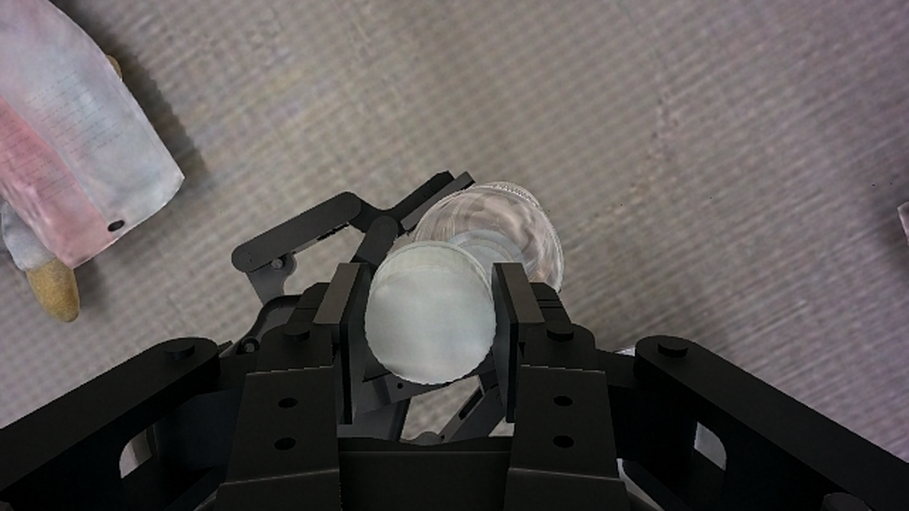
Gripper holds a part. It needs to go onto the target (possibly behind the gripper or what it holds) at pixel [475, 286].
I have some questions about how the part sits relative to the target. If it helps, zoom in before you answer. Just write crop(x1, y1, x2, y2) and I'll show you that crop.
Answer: crop(350, 180, 600, 430)
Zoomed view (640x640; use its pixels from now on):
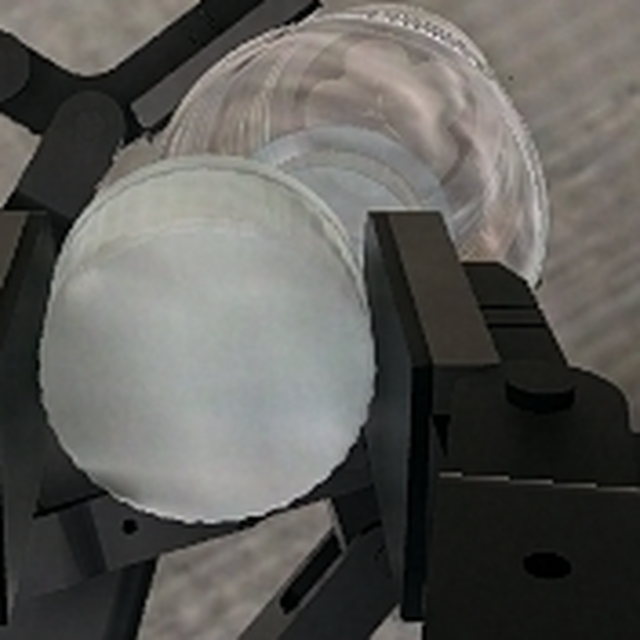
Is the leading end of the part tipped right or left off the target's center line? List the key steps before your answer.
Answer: Leading end at [208, 305]
10 mm back along its center line: [206, 348]
If it were straight, that would be at [194, 327]
The difference has a component of 11.6 px right
At about 10.9 px/mm, that's 11.6 / 10.9 = 1.1 mm
Its back end leans asin(1.1 / 10) = 6° that way, so its leading end points left
Final answer: left
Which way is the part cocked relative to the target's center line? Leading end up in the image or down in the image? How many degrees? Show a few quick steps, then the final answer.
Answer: Leading end at [208, 305]
10 mm back along its center line: [206, 348]
If it were straight, that would be at [194, 327]
The difference has a component of 22.2 px down in the image
At about 10.78 px/mm, that's 22.2 / 10.78 = 2.1 mm
Its back end leans asin(2.1 / 10) = 12° that way, so its leading end points up in the image
Final answer: up, 12°
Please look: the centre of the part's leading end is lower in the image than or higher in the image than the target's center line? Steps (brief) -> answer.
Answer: Leading end at [208, 305], target at [323, 271]
Gap along the axis ≈ 33.8 mm
Pushed straight on, it lands at [247, 248]
Its miss has a component of 22.0 px up in the image
Scale that way ≈ 8.46 px/mm
Offset = 22.0 / 8.46 = 2.6 mm
Final answer: higher
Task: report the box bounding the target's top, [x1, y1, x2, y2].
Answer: [217, 165, 431, 375]
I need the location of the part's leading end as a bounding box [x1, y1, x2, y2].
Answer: [51, 154, 365, 447]
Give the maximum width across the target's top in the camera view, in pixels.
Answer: 215 px
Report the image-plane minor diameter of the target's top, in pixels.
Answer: 208 px
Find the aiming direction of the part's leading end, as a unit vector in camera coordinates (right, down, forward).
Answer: [-0.01, -0.33, 0.94]
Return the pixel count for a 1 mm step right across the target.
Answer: 8.6
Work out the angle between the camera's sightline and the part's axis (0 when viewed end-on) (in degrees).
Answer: 23°
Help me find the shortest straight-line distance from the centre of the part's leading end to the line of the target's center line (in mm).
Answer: 9.3 mm
